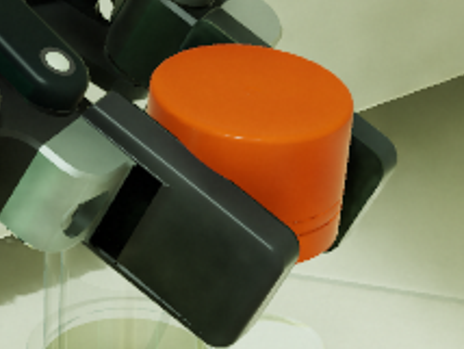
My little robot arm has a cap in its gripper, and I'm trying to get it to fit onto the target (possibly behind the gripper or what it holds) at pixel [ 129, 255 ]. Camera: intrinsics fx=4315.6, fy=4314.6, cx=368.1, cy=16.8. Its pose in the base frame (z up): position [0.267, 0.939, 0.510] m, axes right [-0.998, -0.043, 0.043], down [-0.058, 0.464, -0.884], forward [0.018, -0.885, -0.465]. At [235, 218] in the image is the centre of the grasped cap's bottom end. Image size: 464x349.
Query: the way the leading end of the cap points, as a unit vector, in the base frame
[0.09, 0.03, -1.00]
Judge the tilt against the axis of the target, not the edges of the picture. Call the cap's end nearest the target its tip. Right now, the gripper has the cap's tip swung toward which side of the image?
Left
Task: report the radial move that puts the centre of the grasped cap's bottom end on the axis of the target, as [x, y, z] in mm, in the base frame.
[16.0, 2.8, 0.0]
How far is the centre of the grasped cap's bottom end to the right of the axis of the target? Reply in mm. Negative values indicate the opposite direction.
16.1
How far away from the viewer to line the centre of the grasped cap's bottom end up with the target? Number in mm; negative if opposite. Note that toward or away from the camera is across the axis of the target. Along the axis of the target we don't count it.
-1.8
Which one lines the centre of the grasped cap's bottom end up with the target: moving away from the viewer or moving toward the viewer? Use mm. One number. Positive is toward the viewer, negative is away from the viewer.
1.8
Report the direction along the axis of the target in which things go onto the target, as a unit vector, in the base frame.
[0.00, 0.00, -1.00]
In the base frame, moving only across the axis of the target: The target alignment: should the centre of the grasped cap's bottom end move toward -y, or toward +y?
+y
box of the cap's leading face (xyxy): [133, 168, 337, 271]
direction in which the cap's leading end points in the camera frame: [-0.13, 0.89, 0.44]
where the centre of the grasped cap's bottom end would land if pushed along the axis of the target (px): [234, 252]
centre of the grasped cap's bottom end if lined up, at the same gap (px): [130, 221]
